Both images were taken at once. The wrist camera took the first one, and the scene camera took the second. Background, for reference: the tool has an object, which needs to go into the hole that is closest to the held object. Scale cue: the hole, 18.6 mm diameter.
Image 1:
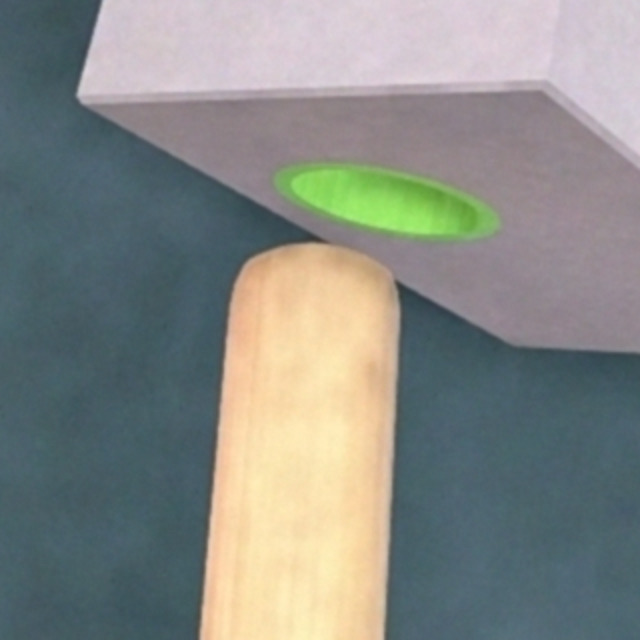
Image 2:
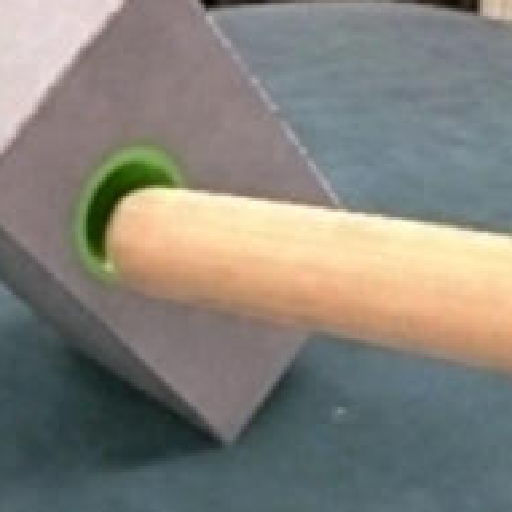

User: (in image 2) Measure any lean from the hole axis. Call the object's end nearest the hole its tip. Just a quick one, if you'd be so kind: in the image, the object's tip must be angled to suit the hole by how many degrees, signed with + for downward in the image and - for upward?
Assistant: -11°
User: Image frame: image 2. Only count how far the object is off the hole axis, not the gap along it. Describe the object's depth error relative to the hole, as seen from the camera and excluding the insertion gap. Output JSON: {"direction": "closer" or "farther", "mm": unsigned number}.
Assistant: {"direction": "closer", "mm": 4.3}
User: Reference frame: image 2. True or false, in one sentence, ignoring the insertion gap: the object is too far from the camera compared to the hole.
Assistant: False, it is not too far from the camera.
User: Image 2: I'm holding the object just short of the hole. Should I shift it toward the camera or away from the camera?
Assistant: I should shift it away from the camera.
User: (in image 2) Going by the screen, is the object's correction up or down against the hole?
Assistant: The correction is up on the screen.
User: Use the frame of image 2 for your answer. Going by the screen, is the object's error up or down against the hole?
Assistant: The error is down on the screen.
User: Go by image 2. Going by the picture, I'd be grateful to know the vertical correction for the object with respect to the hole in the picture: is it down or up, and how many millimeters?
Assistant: Up, 2.8 mm
